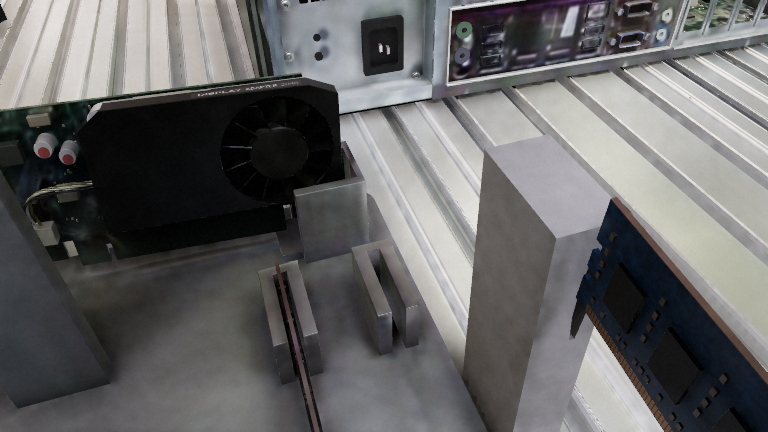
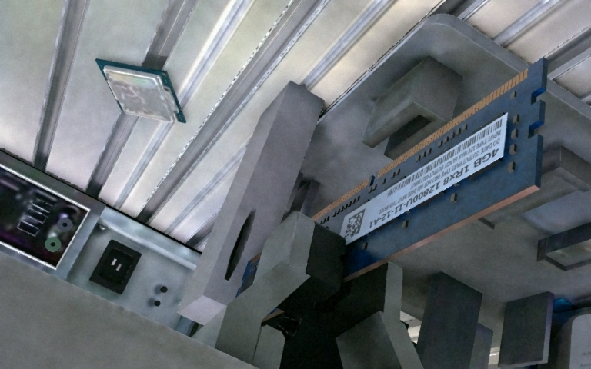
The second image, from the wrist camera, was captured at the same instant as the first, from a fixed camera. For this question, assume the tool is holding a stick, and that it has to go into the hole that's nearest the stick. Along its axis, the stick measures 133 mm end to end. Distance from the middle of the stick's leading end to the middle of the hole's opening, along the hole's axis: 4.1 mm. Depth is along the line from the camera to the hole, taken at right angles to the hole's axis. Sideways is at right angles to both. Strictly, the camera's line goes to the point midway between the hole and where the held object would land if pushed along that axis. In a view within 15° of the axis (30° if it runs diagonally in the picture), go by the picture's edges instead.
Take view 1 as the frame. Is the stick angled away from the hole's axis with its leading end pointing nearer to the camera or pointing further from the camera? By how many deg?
2° nearer

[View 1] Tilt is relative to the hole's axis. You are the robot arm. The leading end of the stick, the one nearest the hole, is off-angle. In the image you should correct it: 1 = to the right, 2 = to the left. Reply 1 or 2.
2

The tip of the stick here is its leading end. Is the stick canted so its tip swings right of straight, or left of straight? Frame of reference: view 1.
Right

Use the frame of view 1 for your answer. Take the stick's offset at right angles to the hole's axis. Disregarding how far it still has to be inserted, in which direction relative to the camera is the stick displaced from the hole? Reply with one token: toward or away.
toward

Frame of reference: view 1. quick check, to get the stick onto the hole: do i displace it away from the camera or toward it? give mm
away from the camera, 21 mm
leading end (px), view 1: (594, 251)
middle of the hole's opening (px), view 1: (583, 300)
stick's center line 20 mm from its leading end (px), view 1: (653, 331)
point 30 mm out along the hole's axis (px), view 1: (668, 410)
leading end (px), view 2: (236, 299)
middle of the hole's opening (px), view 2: (241, 242)
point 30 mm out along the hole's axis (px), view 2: (273, 217)
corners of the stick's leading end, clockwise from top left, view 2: (248, 261), (251, 262), (223, 340), (220, 339)
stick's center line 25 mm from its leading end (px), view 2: (267, 280)
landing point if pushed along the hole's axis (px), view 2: (232, 301)
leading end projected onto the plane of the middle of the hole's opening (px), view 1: (583, 238)

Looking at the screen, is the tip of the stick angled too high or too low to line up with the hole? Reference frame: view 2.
Too low

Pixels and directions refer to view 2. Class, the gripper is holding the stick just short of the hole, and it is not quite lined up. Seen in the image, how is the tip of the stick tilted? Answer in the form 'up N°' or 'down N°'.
down 3°
